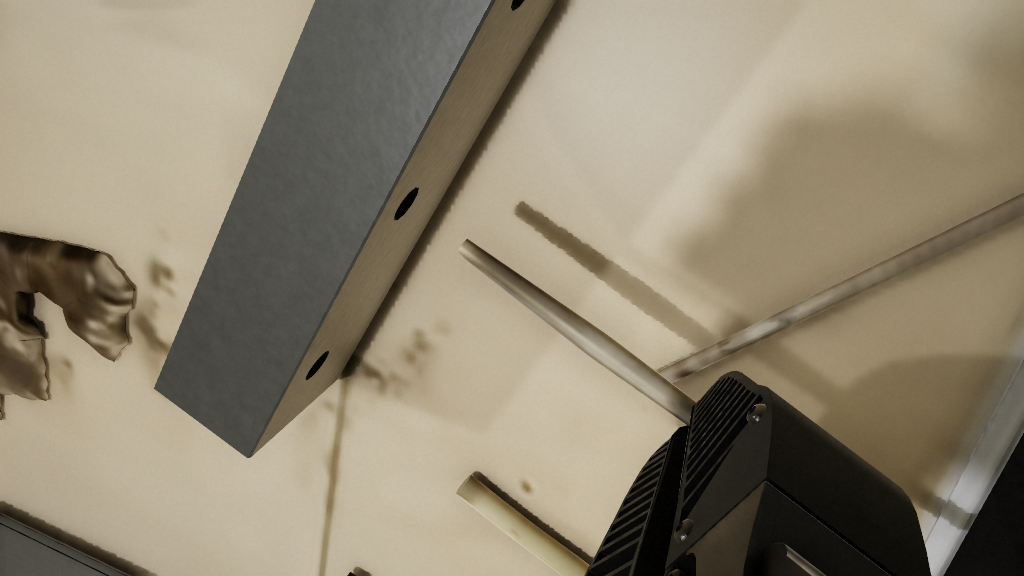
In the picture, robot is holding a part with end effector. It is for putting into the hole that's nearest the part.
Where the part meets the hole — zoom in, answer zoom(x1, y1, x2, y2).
zoom(370, 110, 610, 350)
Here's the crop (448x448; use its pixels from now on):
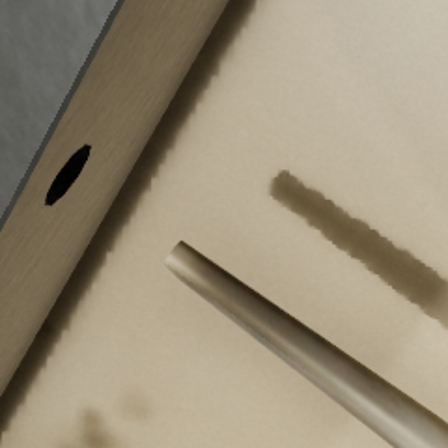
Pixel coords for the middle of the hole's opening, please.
(67, 175)
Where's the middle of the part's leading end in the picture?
(172, 253)
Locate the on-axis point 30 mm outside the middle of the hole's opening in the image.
(275, 324)
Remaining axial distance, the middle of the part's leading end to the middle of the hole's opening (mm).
15.1 mm
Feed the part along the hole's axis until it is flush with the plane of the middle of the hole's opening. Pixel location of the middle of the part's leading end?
(69, 180)
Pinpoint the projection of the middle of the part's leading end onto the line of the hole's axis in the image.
(171, 249)
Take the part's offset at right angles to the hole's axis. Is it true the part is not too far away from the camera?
No
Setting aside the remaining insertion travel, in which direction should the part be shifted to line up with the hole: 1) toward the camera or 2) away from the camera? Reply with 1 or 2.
1
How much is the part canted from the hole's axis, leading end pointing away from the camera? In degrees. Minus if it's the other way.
0
